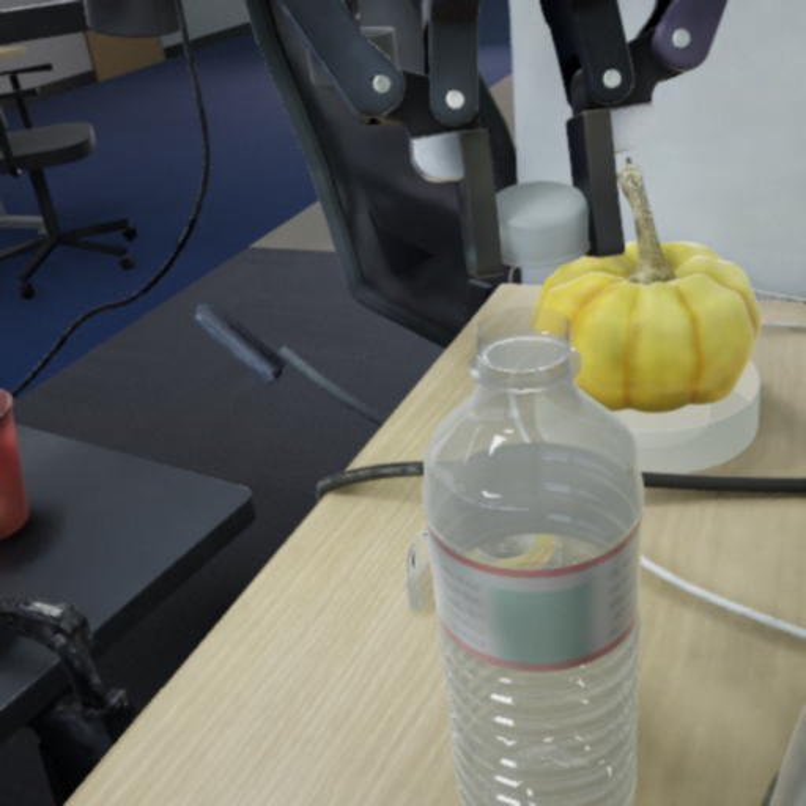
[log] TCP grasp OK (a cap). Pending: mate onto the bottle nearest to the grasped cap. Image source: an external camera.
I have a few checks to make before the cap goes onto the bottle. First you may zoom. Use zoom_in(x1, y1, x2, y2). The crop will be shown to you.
zoom_in(380, 160, 700, 480)
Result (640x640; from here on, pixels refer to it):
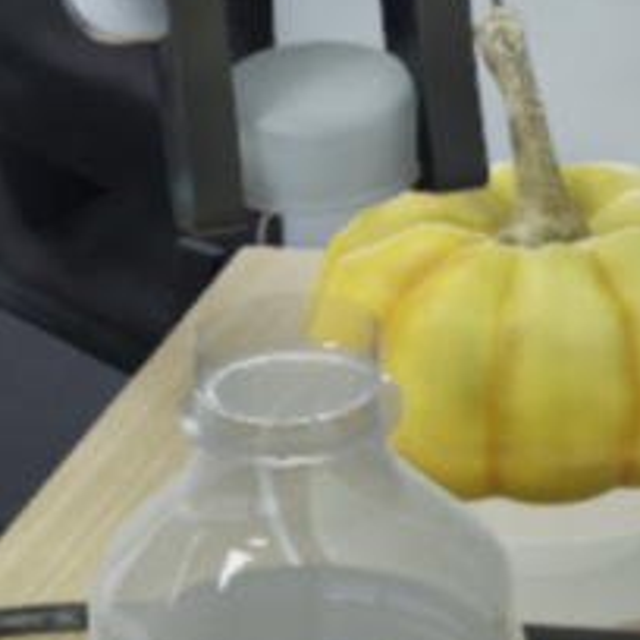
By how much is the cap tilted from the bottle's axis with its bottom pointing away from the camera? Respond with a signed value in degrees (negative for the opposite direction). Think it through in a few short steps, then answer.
If it were straight, the cap would be seen about 70° from end-on
It's seen about 61° from end-on
Its tail end leans 70 - 61 = 9° closer to the camera, so its bottom points farther from the camera
So: +9
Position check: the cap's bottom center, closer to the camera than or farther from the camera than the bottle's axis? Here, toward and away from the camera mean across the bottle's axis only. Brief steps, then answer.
Bottom at (316, 163), bottle at (287, 379)
Gap along the axis ≈ 23.2 mm
Pushed straight on, it lands at (322, 317)
Its miss has a component of 60.7 px farther from the camera
Scale that way ≈ 3.11 px/mm
Offset = 60.7 / 3.11 = 19.5 mm
So: farther
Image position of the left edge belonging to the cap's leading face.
(210, 169)
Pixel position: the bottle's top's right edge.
(383, 374)
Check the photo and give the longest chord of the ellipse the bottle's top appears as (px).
187 px
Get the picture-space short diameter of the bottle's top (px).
84 px
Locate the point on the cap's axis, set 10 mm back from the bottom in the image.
(315, 97)
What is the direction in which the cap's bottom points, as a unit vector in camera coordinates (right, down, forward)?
[0.11, 0.78, 0.61]
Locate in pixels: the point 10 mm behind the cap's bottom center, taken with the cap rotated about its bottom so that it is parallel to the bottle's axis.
(314, 93)
